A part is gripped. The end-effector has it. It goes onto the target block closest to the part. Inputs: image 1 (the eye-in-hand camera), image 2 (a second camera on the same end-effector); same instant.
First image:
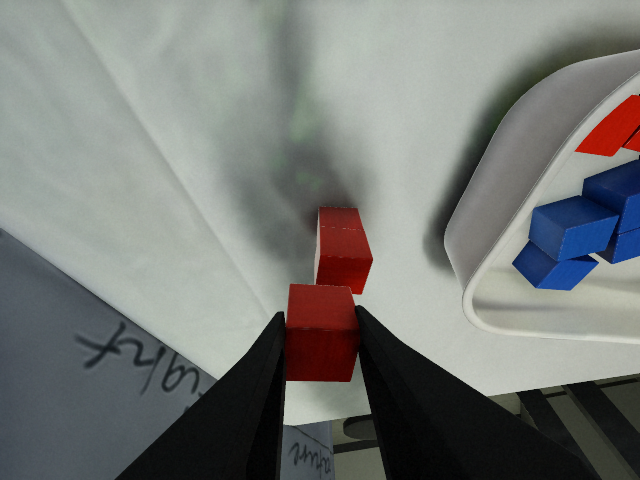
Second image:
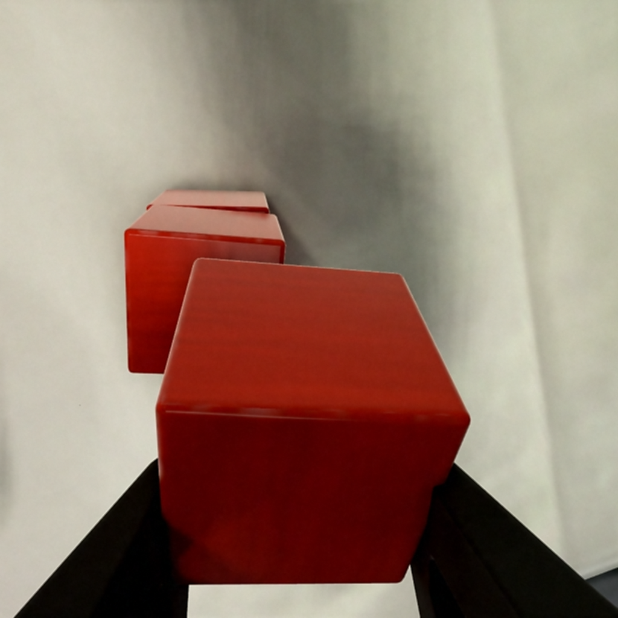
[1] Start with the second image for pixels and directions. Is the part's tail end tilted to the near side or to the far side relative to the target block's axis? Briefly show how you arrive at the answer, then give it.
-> If it were straight, the part would be seen about 26° from end-on
It's seen about 38° from end-on
Its tail end leans 38 - 26 = 12° to the far side, so its leading end points to the near side
Final answer: far side
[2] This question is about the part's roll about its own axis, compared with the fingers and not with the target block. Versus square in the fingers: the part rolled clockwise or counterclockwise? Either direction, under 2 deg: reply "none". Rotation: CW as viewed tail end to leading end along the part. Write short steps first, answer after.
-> Across its leading end, its midline runs from (193, 341) to (382, 352)
Square in the fingers, that would run from (195, 354) to (384, 340)
So it's rolled about 9° clockwise
Final answer: clockwise
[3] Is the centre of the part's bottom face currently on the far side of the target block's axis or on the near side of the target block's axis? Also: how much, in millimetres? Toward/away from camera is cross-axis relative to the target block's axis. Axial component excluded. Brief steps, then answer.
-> The second image: leading end at (290, 347), target block at (204, 310)
The first image: leading end at (316, 308), target block at (342, 276)
Let g be the gap along the axis, d the offset away from the second image's camera, and s the offset to the right in the second image
s ≈ 15.8 mm
In the second image it looks 3.2 mm out along the axis: 0.37 g + 0.91 d - 0.19 s = 3.2
In the first image it looks 15.3 mm out along the axis: 0.71 g - 0.69 d - 0.15 s = 15.3
Solving: g = 22.6 mm, d = -2.4 mm
Final answer: 2.4 mm to the near side
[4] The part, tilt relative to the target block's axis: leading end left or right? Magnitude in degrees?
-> 2 deg right
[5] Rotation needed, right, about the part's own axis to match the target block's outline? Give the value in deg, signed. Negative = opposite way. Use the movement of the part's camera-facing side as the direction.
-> 0
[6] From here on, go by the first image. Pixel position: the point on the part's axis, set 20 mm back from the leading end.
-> (319, 337)
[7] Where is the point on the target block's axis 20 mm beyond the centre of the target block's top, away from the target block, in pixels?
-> (346, 302)
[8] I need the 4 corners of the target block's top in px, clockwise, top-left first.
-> (320, 254), (374, 259), (362, 295), (314, 292)
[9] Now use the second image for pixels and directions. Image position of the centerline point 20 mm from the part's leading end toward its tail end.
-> (297, 439)
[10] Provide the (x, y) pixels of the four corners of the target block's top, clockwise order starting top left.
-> (122, 228), (287, 240), (274, 380), (126, 375)
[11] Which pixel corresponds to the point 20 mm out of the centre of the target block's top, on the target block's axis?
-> (195, 352)
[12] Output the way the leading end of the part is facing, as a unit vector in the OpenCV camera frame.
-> [-0.07, -0.55, 0.83]
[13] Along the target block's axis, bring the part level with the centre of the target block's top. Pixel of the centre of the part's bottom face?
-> (281, 300)
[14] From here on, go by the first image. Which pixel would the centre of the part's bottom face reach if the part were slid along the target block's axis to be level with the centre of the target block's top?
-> (316, 278)
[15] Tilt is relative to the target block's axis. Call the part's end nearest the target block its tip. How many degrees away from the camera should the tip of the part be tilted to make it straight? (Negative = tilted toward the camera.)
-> -12°
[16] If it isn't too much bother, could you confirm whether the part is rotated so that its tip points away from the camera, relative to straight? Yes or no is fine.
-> Yes
